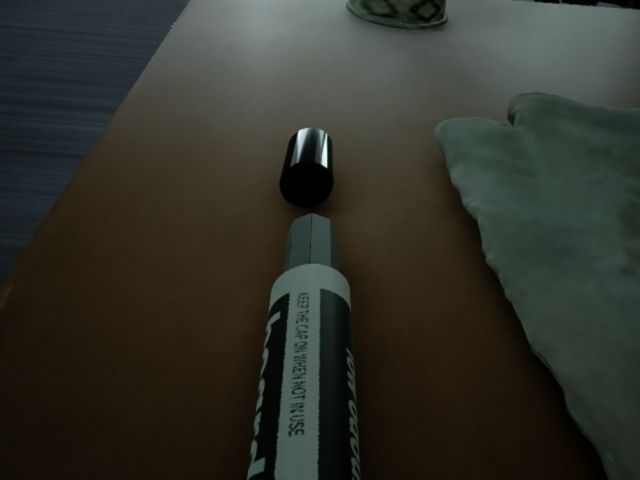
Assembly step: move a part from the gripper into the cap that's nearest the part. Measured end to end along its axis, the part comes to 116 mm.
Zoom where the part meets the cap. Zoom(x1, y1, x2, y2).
zoom(180, 110, 470, 400)
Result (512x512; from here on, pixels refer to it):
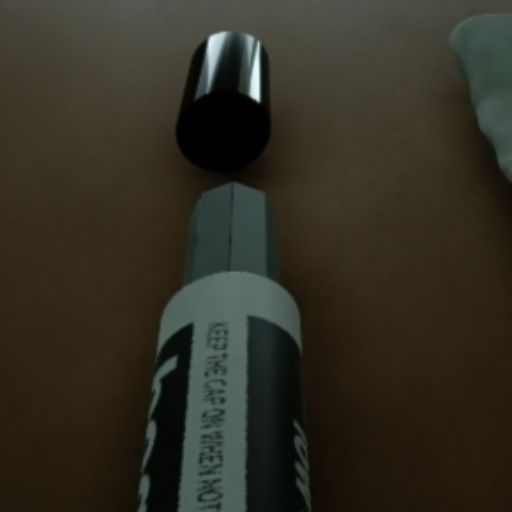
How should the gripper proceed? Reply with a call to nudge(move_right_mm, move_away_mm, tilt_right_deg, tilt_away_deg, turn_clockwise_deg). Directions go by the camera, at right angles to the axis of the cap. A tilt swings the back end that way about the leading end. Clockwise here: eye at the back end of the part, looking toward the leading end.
nudge(-3.1, 2.0, -1, 5, 0)
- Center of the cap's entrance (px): (222, 133)
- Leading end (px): (234, 219)
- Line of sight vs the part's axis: 33.9 degrees
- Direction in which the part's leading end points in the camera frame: [0.01, -0.57, 0.82]
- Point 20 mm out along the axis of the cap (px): (215, 201)
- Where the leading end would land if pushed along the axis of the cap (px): (241, 125)
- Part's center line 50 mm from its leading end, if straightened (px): (212, 503)
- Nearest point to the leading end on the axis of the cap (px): (213, 227)
